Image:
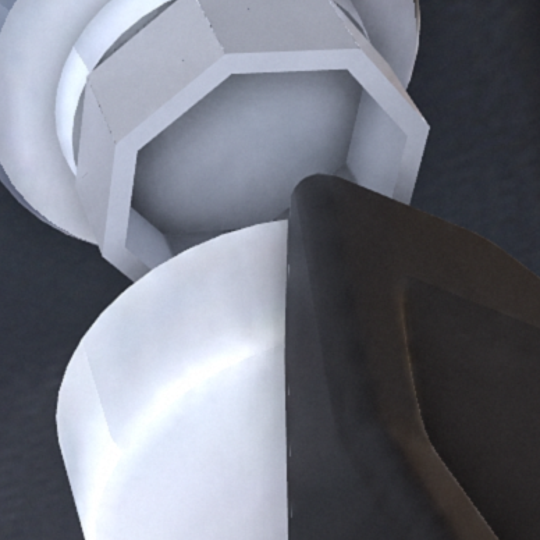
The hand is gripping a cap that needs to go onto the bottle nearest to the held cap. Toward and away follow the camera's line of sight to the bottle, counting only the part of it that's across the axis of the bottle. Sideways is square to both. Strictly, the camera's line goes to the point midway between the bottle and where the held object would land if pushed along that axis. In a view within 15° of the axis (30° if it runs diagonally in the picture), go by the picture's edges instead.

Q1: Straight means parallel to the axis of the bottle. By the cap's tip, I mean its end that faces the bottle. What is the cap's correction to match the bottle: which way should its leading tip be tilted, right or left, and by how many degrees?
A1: Left, 2 degrees

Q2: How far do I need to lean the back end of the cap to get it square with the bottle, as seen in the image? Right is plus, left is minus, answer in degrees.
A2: 2°

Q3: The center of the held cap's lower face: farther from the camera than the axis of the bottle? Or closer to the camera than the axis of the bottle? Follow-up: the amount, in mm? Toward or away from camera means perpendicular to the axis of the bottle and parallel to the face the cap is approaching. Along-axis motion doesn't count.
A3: Farther, 6.6 mm

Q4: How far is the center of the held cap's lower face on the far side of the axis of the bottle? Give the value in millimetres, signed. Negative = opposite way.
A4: 6.6
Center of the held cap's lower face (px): [266, 372]
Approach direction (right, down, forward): [-0.29, -0.65, 0.70]
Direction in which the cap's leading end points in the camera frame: [-0.25, -0.67, 0.70]
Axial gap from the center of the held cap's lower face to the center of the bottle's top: 7.7 mm
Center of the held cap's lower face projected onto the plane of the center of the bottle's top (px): [230, 293]
